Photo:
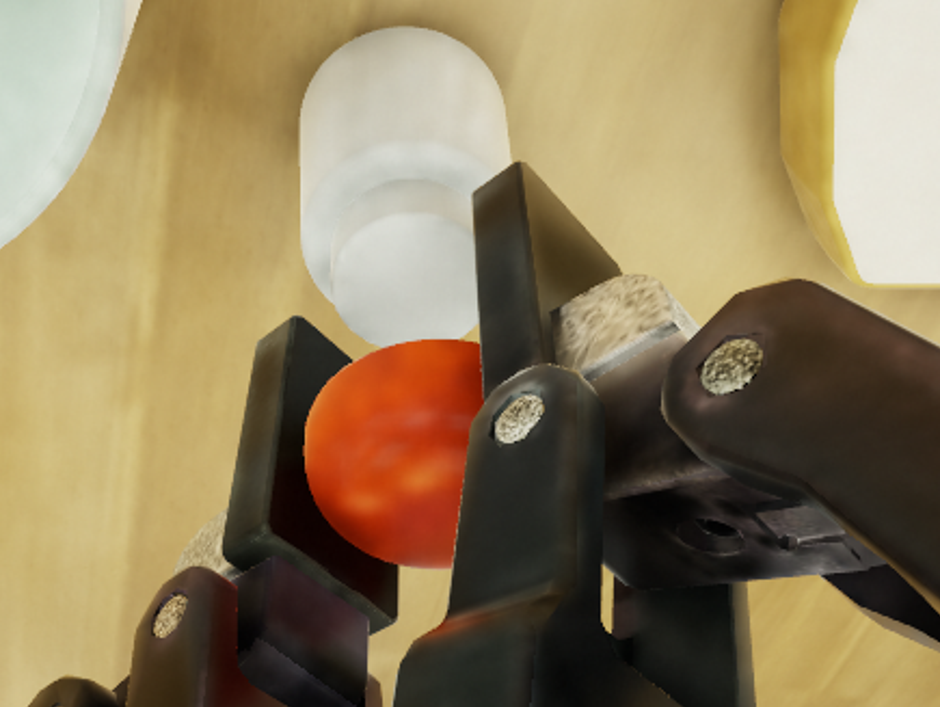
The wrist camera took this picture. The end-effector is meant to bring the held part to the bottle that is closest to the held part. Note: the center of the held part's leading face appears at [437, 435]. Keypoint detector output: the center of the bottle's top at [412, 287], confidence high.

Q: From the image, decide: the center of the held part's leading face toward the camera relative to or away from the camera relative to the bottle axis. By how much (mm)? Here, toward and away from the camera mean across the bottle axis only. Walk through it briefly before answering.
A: Leading end at [437, 435], bottle at [412, 287]
Gap along the axis ≈ 29.0 mm
Pushed straight on, it lands at [426, 294]
Its miss has a component of 8.0 px away from the camera
Scale that way ≈ 6.34 px/mm
Offset = 8.0 / 6.34 = 1.3 mm
Final answer: 1.3 mm away
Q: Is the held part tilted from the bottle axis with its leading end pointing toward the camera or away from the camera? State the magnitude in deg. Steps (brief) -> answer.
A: If it were straight, the held part would be seen about 40° from end-on
It's seen about 46° from end-on
Its back end leans 46 - 40 = 6° away from the camera, so its leading end points toward the camera
Final answer: 6° toward
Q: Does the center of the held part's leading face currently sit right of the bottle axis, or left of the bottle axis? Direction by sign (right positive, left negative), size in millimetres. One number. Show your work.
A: Leading end at [437, 435], bottle at [412, 287]
Gap along the axis ≈ 29.0 mm
Pushed straight on, it lands at [426, 294]
Its miss has a component of 13.4 px right
Scale that way ≈ 7.53 px/mm
Offset = 13.4 / 7.53 = 1.8 mm
Final answer: 1.8
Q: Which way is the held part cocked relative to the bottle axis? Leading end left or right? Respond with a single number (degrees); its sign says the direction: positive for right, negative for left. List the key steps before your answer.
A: Leading end at [437, 435]
10 mm back along its center line: [439, 503]
If it were straight, that would be at [442, 497]
The difference has a component of 4.0 px left
At about 9.48 px/mm, that's 4.0 / 9.48 = 0.4 mm
Its back end leans asin(0.4 / 10) = 2° that way, so its leading end points right
Final answer: 2
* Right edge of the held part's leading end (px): [571, 430]
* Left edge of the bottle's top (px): [329, 294]
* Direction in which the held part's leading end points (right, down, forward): [0.03, -0.69, 0.73]
